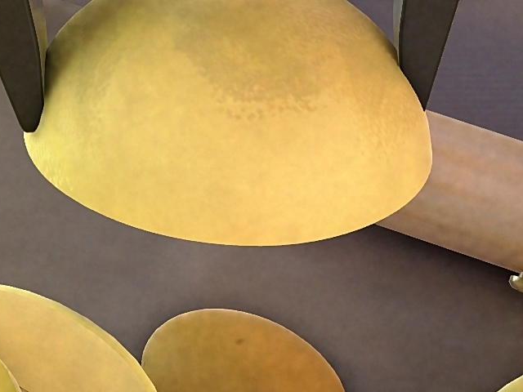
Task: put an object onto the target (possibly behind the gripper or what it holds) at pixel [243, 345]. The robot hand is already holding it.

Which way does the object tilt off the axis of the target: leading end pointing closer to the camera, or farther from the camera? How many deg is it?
11° closer

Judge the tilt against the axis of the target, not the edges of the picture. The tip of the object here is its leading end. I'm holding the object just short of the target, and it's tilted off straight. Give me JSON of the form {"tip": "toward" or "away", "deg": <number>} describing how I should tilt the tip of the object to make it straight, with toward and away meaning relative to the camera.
{"tip": "away", "deg": 11}

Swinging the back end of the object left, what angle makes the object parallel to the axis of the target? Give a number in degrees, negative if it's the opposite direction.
-2

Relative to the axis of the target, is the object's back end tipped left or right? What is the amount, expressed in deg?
2° left

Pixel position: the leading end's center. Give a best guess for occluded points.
[225, 144]

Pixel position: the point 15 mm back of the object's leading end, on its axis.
[224, 66]

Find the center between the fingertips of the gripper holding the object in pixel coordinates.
[225, 117]

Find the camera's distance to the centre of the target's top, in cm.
51.4 cm

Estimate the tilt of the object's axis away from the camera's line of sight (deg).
58

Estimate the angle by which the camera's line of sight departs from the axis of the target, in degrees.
43

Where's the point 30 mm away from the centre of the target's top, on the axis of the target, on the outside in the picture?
[246, 225]

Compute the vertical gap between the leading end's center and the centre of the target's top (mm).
48.8

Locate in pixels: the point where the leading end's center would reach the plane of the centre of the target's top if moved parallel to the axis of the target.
[222, 345]

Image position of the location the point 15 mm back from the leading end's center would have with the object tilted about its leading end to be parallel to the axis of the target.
[227, 77]

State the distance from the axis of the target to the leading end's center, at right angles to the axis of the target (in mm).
3.7
